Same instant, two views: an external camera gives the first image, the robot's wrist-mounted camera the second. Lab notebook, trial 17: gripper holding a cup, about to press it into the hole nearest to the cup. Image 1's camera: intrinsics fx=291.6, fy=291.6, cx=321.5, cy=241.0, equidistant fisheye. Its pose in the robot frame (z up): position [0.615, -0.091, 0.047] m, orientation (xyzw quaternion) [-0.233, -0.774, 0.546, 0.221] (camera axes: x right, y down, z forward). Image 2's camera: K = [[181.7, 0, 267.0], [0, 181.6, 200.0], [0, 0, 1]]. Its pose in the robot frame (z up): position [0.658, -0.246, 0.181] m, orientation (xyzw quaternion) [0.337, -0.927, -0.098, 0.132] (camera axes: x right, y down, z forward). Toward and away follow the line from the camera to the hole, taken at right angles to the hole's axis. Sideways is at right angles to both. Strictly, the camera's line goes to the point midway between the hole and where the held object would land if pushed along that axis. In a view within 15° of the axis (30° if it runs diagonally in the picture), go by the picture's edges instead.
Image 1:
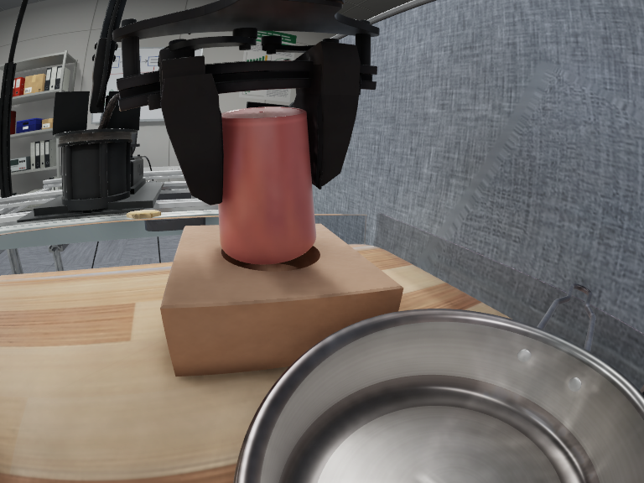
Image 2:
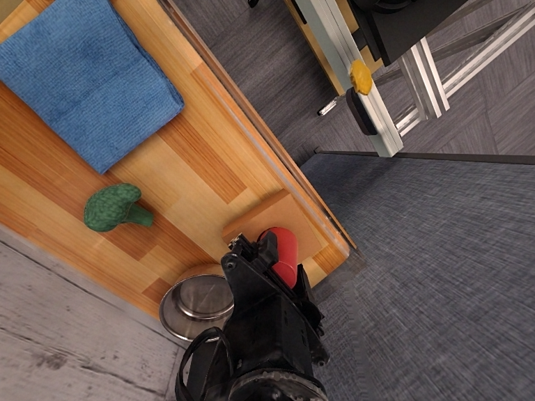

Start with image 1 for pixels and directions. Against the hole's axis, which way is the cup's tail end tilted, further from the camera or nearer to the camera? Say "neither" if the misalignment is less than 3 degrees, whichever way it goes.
nearer

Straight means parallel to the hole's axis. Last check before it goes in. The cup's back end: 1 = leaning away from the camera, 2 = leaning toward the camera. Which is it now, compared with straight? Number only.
2

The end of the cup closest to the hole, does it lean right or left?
It leans right.

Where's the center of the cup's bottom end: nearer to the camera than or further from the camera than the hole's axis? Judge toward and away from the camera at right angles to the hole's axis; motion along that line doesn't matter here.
further

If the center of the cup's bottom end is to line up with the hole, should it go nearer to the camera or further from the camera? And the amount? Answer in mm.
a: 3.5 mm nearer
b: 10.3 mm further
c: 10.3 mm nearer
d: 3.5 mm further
a

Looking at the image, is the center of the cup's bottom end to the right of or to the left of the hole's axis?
left

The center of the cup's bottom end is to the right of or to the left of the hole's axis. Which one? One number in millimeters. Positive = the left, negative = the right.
+1.5
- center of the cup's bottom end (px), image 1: (267, 235)
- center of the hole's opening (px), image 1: (270, 250)
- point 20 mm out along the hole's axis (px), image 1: (272, 205)
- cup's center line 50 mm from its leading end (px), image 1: (262, 119)
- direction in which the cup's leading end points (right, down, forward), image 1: [-0.03, 0.84, 0.54]
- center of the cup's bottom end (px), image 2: (278, 244)
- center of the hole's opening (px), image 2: (275, 244)
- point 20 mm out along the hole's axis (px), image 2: (279, 254)
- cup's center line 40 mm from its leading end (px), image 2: (277, 267)
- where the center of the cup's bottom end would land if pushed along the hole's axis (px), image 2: (277, 242)
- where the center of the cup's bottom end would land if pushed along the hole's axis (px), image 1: (267, 248)
